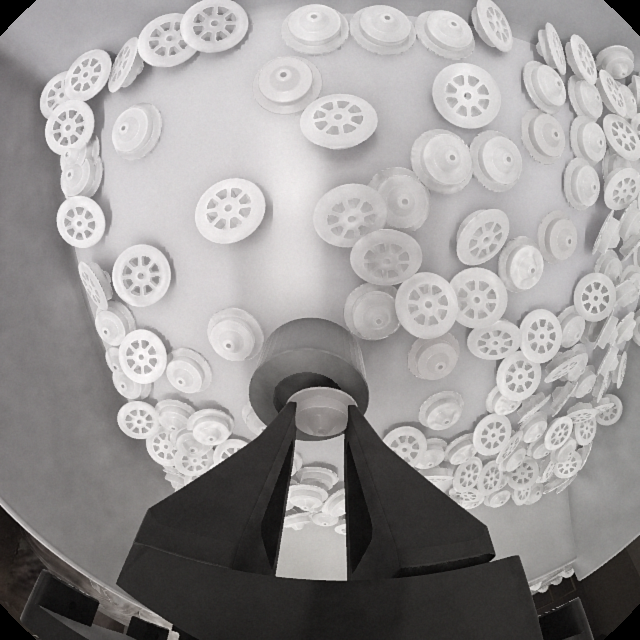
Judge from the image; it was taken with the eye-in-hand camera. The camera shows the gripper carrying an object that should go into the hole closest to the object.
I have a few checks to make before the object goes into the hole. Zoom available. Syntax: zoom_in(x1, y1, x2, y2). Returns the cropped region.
zoom_in(220, 280, 420, 480)
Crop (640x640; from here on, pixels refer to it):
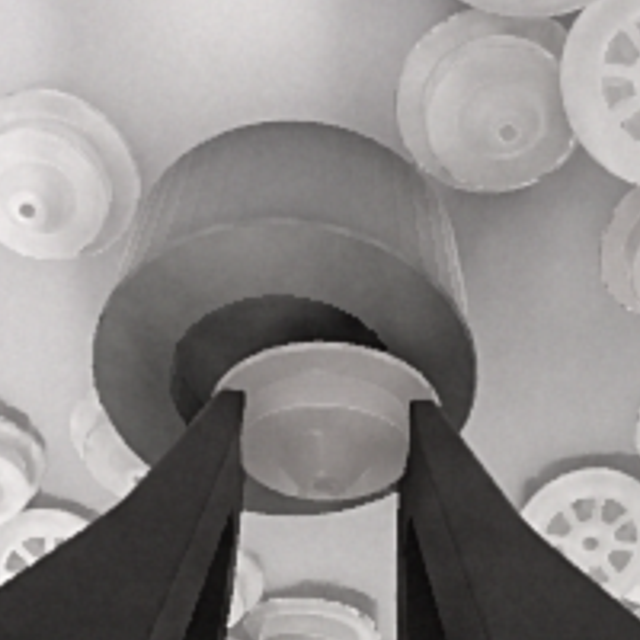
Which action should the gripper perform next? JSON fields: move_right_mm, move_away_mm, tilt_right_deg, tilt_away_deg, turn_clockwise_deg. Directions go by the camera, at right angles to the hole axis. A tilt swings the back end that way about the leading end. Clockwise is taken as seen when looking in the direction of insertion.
{"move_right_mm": -5.6, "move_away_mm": 0.4, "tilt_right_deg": 0, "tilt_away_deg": -12, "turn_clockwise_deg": 0}
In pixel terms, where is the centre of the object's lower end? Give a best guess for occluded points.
(325, 408)
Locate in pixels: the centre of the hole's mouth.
(282, 389)
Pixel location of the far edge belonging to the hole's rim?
(279, 469)
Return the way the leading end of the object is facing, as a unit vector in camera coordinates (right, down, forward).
[0.04, -0.60, 0.80]
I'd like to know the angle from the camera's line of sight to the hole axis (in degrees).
40
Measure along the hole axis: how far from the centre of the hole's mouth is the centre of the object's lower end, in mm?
3.8 mm
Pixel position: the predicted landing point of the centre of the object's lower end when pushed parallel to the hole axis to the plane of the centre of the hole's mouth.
(326, 389)
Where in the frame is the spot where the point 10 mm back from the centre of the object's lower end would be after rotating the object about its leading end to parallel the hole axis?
(324, 464)
